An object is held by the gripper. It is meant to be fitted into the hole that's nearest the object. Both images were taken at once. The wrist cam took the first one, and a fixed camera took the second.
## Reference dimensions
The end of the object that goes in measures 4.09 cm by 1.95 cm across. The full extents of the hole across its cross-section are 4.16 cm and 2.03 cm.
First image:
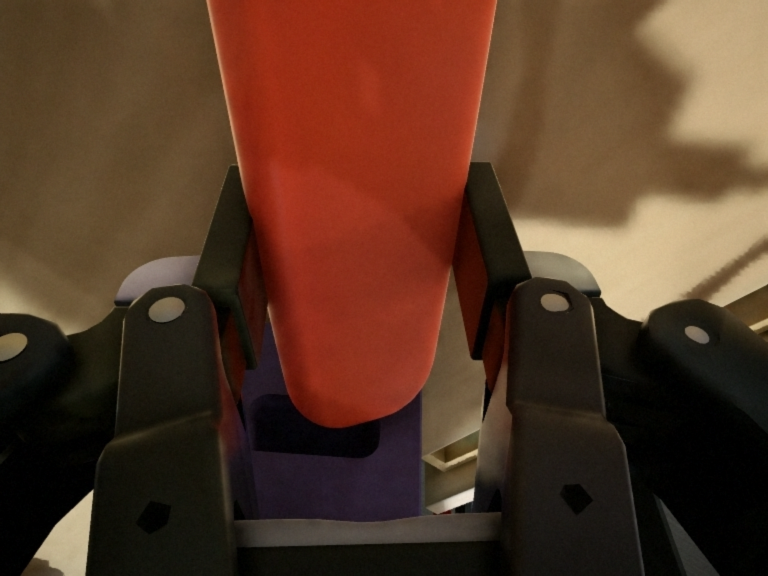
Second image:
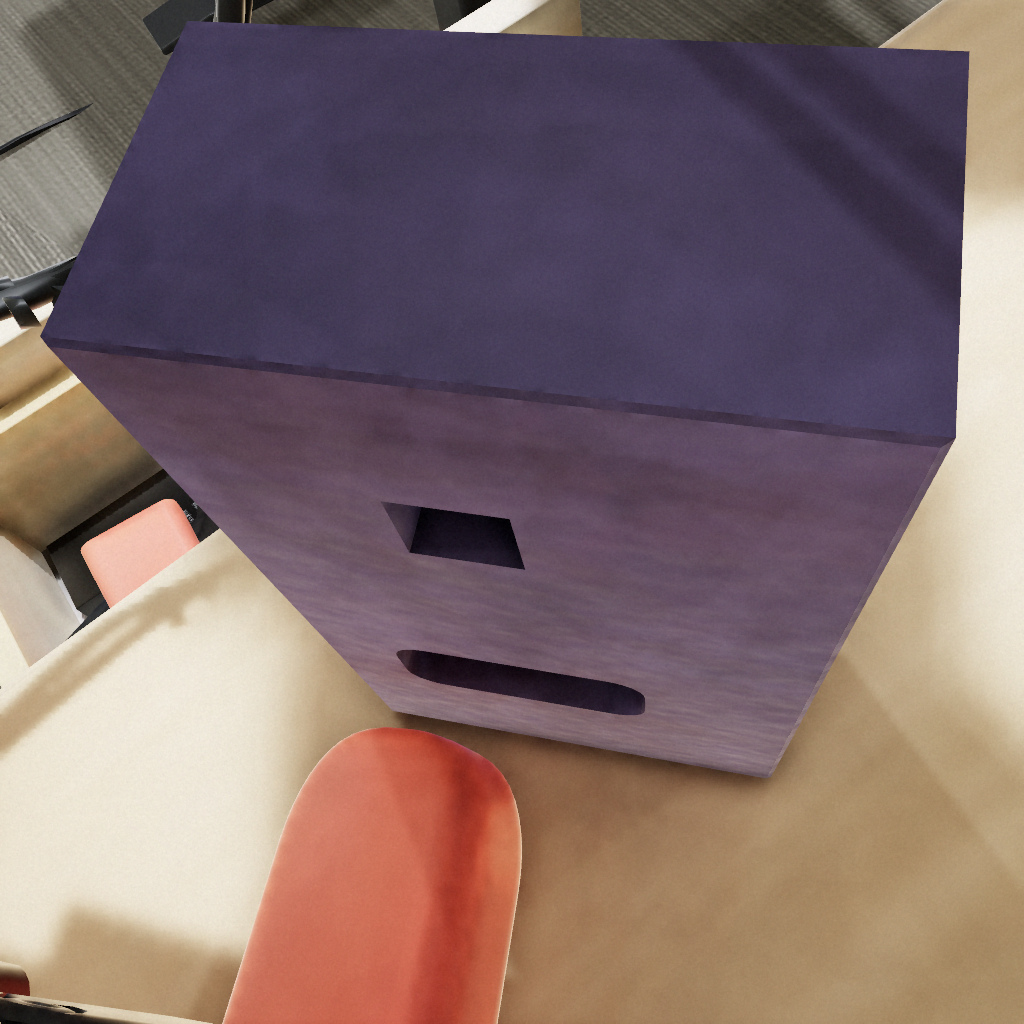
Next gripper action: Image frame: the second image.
Turn the object 23 degrees clockwise, as seen from its tail end. Shift the object 14 mm right and 4 mm closer to the camera. Then push it straight in.

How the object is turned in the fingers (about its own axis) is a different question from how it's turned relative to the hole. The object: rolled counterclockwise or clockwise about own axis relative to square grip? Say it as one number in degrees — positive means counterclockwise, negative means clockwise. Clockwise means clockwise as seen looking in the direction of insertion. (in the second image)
+16
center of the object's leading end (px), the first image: (359, 400)
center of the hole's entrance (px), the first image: (312, 424)
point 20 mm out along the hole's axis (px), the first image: (307, 383)
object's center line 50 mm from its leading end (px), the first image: (358, 269)
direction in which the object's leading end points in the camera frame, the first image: [-0.03, 0.74, 0.67]
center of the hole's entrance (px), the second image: (520, 683)
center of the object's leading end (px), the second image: (425, 738)
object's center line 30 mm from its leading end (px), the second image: (378, 929)
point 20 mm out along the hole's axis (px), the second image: (495, 804)
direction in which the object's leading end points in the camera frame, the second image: [0.20, -0.89, 0.40]
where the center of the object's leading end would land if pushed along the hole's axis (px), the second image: (441, 671)
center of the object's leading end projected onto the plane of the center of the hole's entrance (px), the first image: (359, 423)

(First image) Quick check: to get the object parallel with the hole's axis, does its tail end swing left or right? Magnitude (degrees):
0 degrees
